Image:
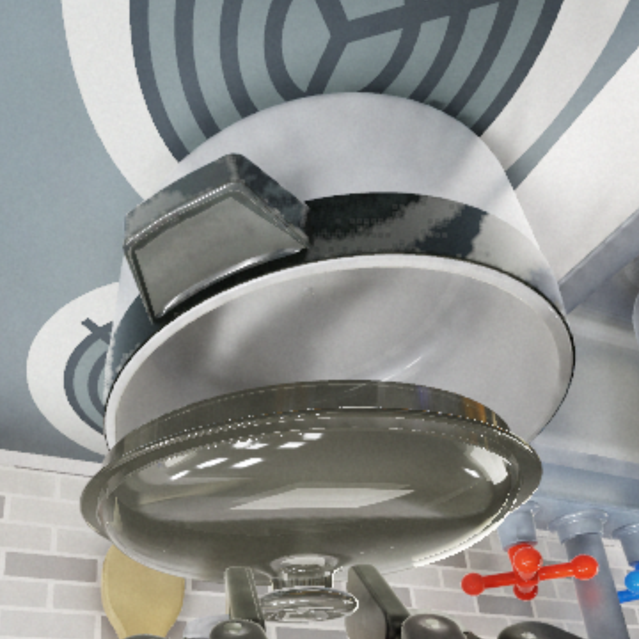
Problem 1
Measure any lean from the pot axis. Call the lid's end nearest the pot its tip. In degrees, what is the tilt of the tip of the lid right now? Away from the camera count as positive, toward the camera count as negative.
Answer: -7°

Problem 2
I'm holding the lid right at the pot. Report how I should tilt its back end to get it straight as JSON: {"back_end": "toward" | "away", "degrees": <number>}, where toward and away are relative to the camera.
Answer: {"back_end": "toward", "degrees": 7}

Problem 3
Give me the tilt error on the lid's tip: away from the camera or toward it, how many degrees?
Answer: Toward the camera, 7°

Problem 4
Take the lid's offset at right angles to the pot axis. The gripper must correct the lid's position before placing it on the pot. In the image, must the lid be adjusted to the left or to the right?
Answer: To the right

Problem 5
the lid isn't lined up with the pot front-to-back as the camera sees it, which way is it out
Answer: back, away from the camera

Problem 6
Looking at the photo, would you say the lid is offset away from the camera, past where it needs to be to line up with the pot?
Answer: Yes

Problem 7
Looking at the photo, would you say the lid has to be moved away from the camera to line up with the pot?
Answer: No

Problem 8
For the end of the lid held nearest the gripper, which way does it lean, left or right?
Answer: left

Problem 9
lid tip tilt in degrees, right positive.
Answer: 2
